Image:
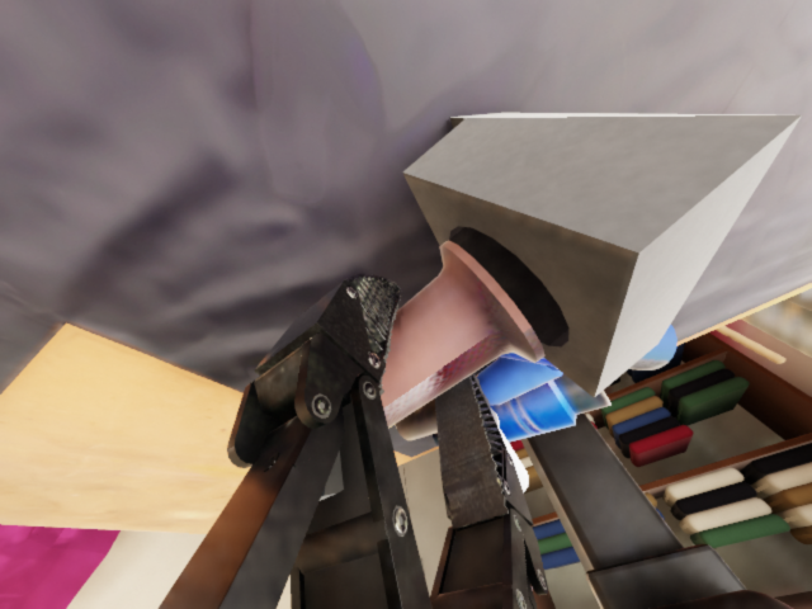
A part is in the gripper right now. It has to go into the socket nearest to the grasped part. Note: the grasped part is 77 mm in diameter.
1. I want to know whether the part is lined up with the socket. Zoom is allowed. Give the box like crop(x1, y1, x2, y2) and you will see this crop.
crop(300, 130, 650, 480)
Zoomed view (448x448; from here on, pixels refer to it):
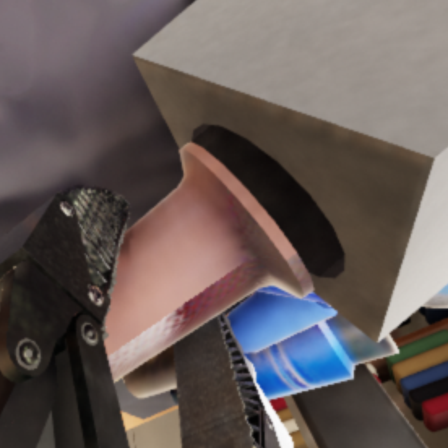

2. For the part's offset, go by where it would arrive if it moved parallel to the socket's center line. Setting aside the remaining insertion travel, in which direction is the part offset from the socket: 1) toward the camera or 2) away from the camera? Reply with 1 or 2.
2

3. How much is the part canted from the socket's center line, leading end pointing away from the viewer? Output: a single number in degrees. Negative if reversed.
-6

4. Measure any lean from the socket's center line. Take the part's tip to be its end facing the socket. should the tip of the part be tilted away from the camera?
yes

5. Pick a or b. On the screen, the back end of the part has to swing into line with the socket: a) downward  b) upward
a

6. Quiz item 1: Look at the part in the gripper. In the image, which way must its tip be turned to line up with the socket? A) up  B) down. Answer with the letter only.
A
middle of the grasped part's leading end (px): (243, 216)
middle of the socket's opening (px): (256, 203)
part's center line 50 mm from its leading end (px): (150, 285)
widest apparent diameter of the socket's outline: 206 px
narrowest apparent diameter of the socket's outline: 68 px
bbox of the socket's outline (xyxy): [192, 124, 344, 277]
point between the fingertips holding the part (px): (153, 267)
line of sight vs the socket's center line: 72°
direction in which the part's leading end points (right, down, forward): [0.78, -0.61, -0.12]
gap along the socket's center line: 5.9 mm
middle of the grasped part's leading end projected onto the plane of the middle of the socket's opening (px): (253, 207)
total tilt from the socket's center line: 7°
